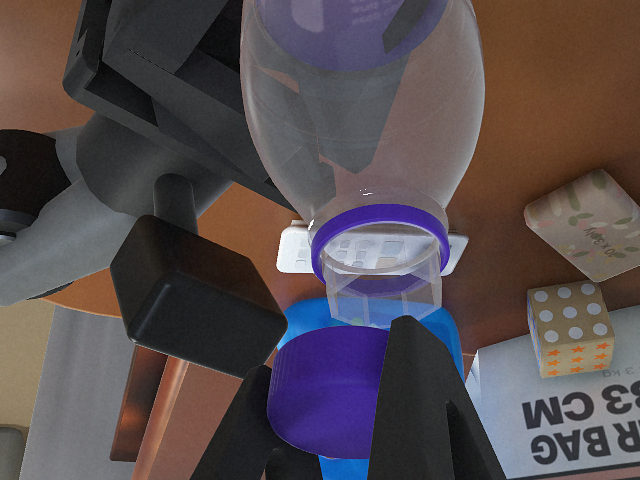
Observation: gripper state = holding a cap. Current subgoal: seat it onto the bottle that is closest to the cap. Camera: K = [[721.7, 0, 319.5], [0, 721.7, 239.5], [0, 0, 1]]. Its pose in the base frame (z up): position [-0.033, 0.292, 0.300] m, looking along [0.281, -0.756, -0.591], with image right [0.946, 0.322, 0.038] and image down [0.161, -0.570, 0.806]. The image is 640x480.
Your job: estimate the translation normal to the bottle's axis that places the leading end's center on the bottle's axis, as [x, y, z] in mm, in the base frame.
[8.2, 0.1, 0.0]
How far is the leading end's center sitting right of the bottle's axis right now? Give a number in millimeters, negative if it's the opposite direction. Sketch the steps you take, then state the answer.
Leading end at (352, 369), bottle at (385, 300)
Gap along the axis ≈ 16.2 mm
Pushed straight on, it lands at (346, 295)
Its miss has a component of 37.7 px left
Scale that way ≈ 4.99 px/mm
Offset = 37.7 / 4.99 = 7.6 mm
Final answer: -7.6
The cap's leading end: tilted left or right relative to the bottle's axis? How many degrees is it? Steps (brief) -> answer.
Leading end at (352, 369)
10 mm back along its center line: (351, 419)
If it were straight, that would be at (355, 421)
The difference has a component of 4.2 px left
At about 5.65 px/mm, that's 4.2 / 5.65 = 0.7 mm
Its rear end leans asin(0.7 / 10) = 4° that way, so its leading end points right
Final answer: Right, 4°
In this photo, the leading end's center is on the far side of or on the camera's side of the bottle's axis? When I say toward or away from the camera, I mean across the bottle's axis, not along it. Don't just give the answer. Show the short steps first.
Leading end at (352, 369), bottle at (385, 300)
Gap along the axis ≈ 16.2 mm
Pushed straight on, it lands at (346, 295)
Its miss has a component of 8.6 px towards the camera
Scale that way ≈ 2.61 px/mm
Offset = 8.6 / 2.61 = 3.3 mm
Final answer: Camera's side
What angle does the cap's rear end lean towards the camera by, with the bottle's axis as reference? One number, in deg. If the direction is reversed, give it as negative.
+5
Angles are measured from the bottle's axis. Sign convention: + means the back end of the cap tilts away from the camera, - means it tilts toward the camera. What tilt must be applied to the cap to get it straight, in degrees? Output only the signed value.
+5
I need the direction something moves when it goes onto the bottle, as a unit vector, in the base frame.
[0.00, 0.00, -1.00]
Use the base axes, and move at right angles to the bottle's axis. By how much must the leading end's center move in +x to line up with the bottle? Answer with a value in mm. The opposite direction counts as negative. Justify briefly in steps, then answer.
Move right ≈ 7.5 mm, along [0.91, 0.41, 0.00]
Move away from the camera ≈ 3.3 mm, along [0.41, -0.91, 0.00]
x: 7.5 × 0.91 + 3.3 × 0.41 = 8.2 mm
Final answer: +8.2
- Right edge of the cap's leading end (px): (432, 368)
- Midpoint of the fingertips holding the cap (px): (344, 353)
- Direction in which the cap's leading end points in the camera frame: [0.04, -0.75, 0.66]
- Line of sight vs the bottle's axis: 59°
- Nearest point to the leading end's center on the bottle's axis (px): (393, 374)
